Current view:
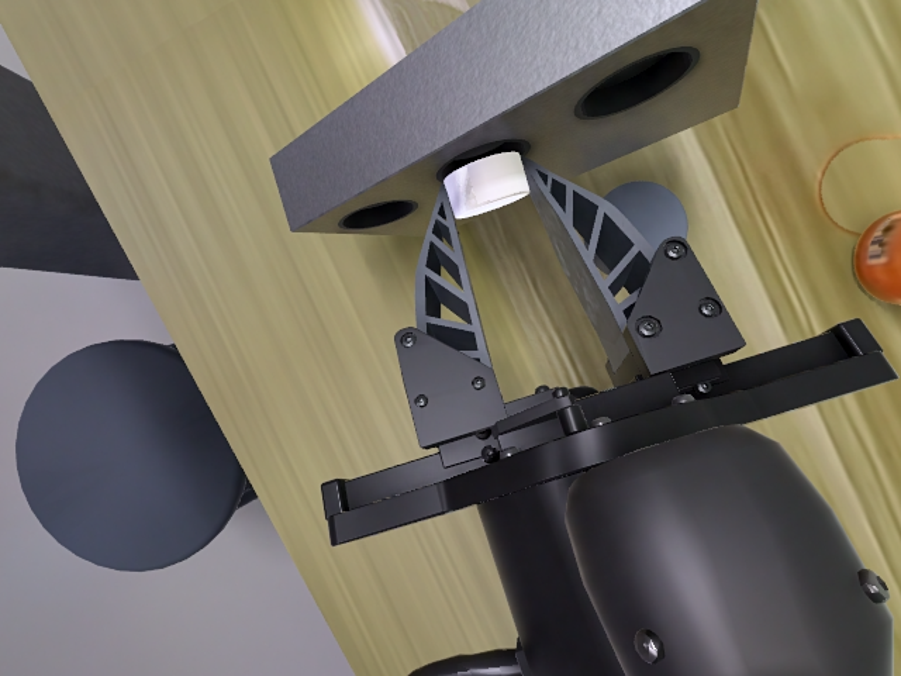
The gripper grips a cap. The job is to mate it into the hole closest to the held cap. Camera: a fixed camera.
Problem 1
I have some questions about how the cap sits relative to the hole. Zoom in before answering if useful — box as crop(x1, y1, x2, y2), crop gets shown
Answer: crop(400, 90, 570, 260)
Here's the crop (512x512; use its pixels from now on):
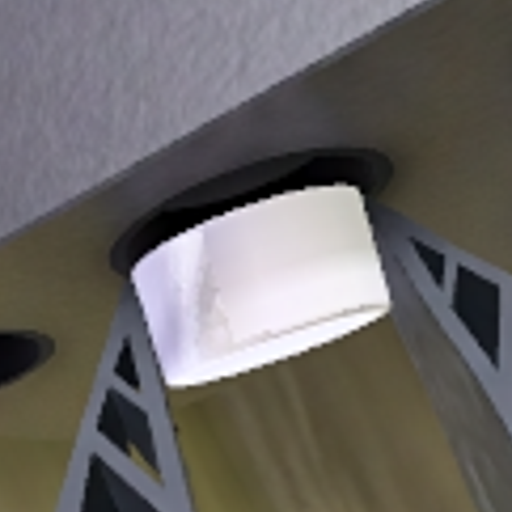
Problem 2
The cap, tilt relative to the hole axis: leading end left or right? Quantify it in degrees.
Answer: Left, 1°
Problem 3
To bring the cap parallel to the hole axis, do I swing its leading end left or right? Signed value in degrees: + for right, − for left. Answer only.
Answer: 1
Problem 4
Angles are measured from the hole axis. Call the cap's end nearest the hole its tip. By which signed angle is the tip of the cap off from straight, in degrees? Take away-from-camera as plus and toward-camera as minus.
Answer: -7°
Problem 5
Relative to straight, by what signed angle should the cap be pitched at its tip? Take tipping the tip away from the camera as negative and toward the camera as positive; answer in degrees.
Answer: -7°
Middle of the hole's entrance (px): (249, 220)
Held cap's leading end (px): (242, 230)
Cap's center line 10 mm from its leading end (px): (268, 315)
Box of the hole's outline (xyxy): [124, 155, 377, 275]
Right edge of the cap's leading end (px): (358, 187)
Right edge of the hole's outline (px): (377, 175)
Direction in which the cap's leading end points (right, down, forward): [-0.31, -0.94, -0.16]
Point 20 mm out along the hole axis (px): (295, 384)
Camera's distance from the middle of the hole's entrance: 16.5 cm
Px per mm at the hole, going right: 8.6
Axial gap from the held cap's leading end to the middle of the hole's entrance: 0.0019 m
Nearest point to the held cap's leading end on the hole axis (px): (254, 235)
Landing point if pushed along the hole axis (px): (238, 214)
